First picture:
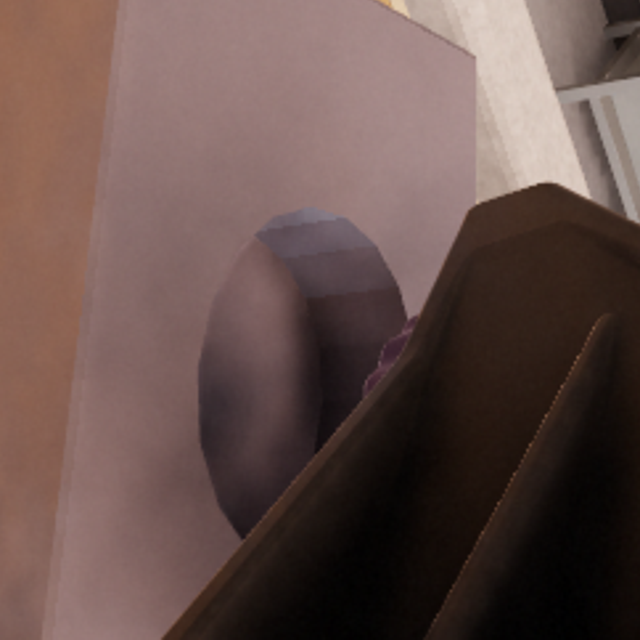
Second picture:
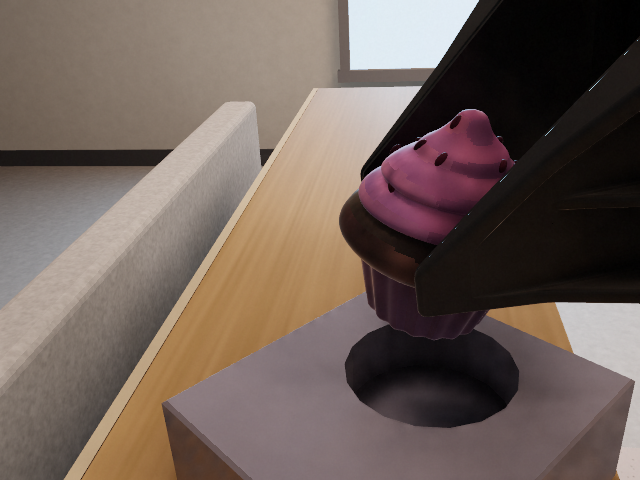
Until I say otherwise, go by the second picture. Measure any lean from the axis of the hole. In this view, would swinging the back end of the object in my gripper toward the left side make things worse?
No

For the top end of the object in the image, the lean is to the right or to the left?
right

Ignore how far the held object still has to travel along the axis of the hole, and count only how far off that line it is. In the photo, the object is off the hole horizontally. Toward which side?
The left side

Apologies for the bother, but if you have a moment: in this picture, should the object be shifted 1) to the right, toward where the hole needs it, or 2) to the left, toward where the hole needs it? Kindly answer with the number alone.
1

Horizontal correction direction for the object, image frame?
right

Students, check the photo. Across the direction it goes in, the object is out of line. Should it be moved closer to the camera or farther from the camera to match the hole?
Closer

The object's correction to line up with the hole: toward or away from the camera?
Toward

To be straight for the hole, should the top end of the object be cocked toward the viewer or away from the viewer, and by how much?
Away from the viewer, 2°
